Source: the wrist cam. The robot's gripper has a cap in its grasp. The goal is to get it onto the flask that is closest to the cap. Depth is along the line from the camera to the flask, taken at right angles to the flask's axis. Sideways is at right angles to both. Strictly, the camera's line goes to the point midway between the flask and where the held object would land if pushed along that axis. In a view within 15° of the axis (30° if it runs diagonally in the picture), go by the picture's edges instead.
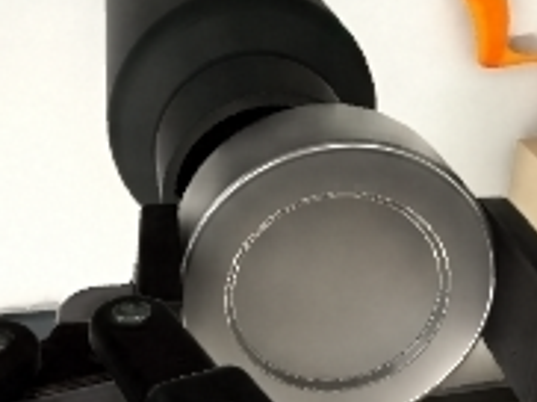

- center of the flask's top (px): [268, 196]
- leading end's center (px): [316, 244]
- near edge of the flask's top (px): [230, 101]
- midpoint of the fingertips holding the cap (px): [317, 234]
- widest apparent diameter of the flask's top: 218 px
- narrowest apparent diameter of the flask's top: 191 px
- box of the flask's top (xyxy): [162, 92, 375, 287]
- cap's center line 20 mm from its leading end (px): [335, 292]
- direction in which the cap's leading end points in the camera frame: [-0.02, -0.43, 0.90]
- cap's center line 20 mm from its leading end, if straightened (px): [340, 300]
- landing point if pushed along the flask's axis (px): [289, 181]
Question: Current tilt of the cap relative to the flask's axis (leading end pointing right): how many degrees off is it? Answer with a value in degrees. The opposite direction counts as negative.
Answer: +1
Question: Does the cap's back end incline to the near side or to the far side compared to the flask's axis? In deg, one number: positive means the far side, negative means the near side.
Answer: -5
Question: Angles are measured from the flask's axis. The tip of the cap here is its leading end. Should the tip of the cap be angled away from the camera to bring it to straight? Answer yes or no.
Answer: no
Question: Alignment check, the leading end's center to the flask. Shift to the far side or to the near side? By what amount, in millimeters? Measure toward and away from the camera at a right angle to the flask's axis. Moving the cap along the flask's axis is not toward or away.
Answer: far side, 1 mm
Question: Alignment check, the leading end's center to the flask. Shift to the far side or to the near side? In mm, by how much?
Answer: far side, 1 mm
